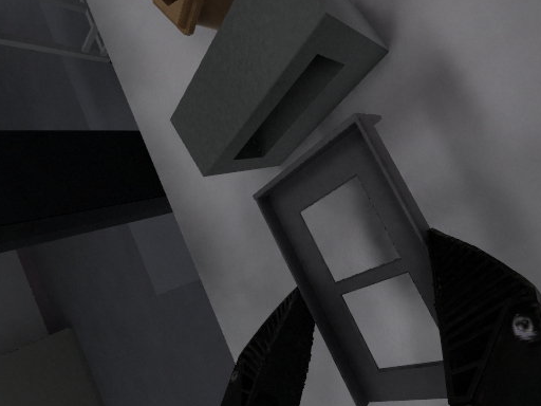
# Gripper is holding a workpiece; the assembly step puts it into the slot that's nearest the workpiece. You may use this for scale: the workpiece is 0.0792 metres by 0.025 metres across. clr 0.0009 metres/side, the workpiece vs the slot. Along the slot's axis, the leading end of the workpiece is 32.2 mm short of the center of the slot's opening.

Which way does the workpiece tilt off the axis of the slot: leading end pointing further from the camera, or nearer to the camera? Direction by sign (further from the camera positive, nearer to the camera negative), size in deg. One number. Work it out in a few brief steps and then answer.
If it were straight, the workpiece would be seen about 73° from end-on
It's seen about 75° from end-on
Its rear end leans 75 - 73 = 2° further from the camera, so its leading end points nearer to the camera
=> -2
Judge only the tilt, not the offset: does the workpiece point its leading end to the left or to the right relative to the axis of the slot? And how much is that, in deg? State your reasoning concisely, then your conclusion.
Leading end at [310, 158]
50 mm back along its center line: [354, 243]
If it were straight, that would be at [363, 238]
The difference has a component of 10.0 px to the left
At about 1.97 px/mm, that's 10.0 / 1.97 = 5.1 mm
Its rear end leans asin(5.1 / 50) = 6° that way, so its leading end points to the right
=> Right, 6°
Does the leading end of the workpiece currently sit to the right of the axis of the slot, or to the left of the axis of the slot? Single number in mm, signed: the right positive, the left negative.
-1.2
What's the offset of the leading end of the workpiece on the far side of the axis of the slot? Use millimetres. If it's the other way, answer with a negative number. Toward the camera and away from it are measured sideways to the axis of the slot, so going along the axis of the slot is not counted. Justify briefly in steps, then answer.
Leading end at [310, 158], slot at [285, 115]
Gap along the axis ≈ 32.2 mm
Pushed straight in, it lands at [279, 110]
Its miss has a component of 7.2 px nearer to the camera
Scale that way ≈ 0.86 px/mm
Offset = 7.2 / 0.86 = 8.4 mm
=> -8.4
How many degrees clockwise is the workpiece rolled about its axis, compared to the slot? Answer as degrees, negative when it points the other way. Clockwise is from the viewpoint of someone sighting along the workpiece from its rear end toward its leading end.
-1
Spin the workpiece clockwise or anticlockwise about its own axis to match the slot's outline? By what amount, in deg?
Clockwise, 1°
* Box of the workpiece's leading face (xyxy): [251, 111, 380, 195]
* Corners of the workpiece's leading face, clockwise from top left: [251, 195], [355, 111], [380, 114], [281, 189]
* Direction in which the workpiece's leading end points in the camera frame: [-0.46, -0.88, 0.10]
